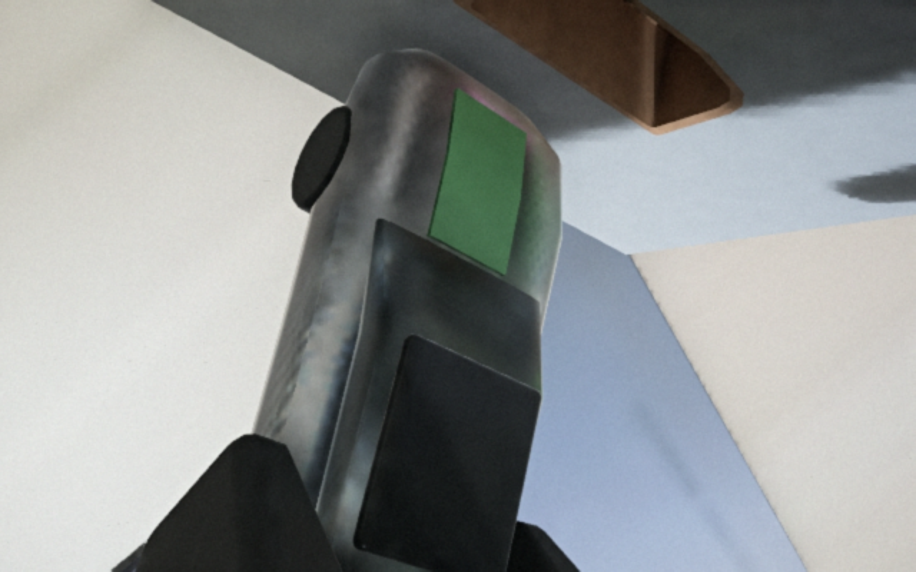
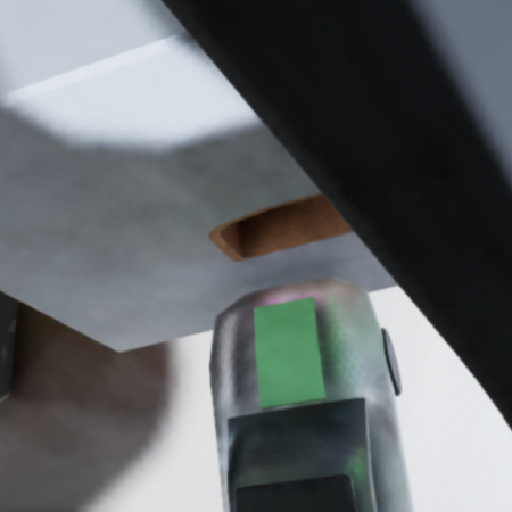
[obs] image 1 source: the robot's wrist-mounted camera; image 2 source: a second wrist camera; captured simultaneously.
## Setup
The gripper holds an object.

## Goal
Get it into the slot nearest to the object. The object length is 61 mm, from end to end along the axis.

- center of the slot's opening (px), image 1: (615,52)
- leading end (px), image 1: (472,90)
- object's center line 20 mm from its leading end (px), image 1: (421,294)
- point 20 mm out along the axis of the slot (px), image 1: (575,264)
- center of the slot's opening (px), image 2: (318,218)
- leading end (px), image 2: (289,288)
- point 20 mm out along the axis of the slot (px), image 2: (352,367)
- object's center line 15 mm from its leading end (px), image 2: (303,392)
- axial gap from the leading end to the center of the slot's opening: 4.8 mm
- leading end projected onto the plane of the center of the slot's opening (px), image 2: (283,258)
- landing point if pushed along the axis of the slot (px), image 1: (482,44)
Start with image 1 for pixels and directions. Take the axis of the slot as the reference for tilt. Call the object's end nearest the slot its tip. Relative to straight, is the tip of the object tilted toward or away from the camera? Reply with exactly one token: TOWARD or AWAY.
AWAY
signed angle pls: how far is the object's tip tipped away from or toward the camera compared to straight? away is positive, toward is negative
+4°
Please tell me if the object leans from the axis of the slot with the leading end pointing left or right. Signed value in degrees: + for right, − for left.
+1
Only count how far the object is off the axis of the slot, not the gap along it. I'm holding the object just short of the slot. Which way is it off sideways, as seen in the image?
Left.
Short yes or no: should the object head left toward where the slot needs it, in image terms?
No
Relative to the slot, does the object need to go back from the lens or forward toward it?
Forward toward the lens, 3.2 mm.
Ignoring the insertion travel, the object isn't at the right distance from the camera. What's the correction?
Bring it closer to the camera.
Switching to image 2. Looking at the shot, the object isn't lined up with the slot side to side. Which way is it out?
Left
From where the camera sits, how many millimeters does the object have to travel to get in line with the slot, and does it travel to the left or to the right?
5.9 mm, to the right
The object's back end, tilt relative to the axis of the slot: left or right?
left
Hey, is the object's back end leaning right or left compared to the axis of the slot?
left
